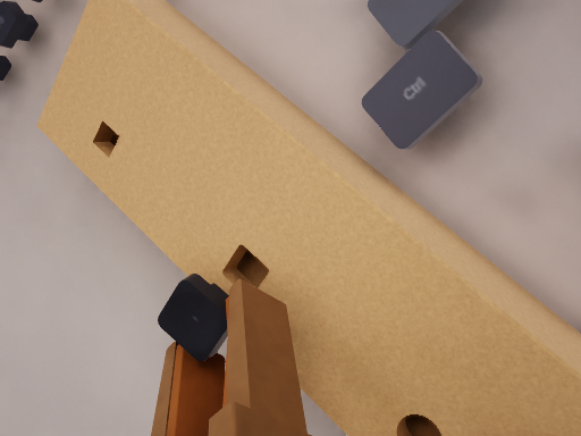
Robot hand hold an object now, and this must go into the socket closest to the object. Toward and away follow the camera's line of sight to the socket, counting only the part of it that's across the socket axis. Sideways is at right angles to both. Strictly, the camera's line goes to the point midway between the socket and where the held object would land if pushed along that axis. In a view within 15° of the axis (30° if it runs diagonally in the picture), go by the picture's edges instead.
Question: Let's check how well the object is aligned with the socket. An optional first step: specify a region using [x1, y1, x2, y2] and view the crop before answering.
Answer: [140, 220, 290, 370]
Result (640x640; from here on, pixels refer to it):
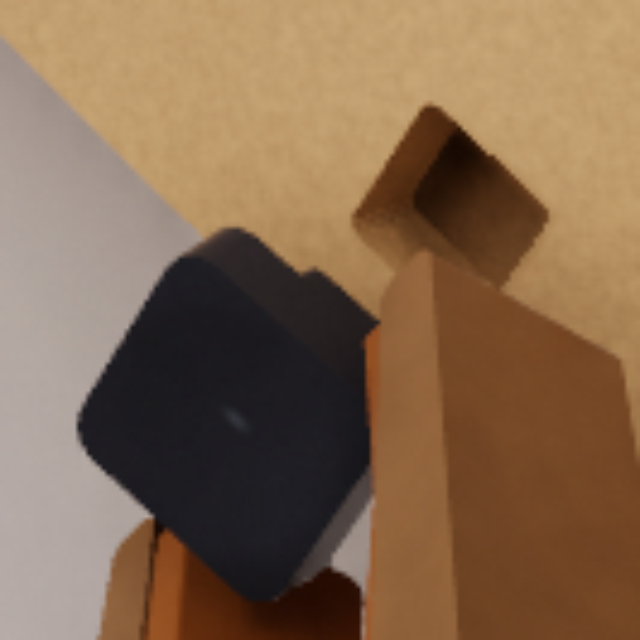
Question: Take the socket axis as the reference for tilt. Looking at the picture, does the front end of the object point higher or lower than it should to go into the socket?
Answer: higher
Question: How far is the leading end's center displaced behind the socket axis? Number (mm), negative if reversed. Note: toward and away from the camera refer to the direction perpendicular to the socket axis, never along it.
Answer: 3.4
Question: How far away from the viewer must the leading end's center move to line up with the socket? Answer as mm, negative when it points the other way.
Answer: -3.4
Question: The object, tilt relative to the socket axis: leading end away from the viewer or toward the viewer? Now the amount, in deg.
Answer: Away, 4°
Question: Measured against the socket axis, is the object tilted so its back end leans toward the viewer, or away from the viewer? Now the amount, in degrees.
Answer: Toward, 4°
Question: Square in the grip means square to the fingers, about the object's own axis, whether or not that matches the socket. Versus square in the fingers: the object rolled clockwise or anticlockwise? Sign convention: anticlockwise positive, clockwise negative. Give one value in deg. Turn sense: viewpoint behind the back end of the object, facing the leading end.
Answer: 11
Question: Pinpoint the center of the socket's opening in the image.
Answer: [447, 219]
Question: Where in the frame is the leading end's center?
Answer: [331, 362]
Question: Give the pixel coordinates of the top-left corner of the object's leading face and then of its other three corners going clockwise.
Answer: [311, 261], [421, 358], [350, 462], [244, 367]
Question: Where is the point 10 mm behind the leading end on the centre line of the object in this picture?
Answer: [239, 420]
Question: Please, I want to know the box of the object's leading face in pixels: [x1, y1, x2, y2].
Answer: [244, 261, 421, 462]
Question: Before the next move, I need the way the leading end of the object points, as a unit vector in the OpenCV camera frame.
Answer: [0.39, -0.18, 0.90]
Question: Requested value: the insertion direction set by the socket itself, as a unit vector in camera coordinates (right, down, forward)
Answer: [0.47, -0.14, 0.87]
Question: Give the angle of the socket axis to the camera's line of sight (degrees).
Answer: 35°
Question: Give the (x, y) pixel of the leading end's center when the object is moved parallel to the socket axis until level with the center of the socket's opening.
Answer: [438, 313]
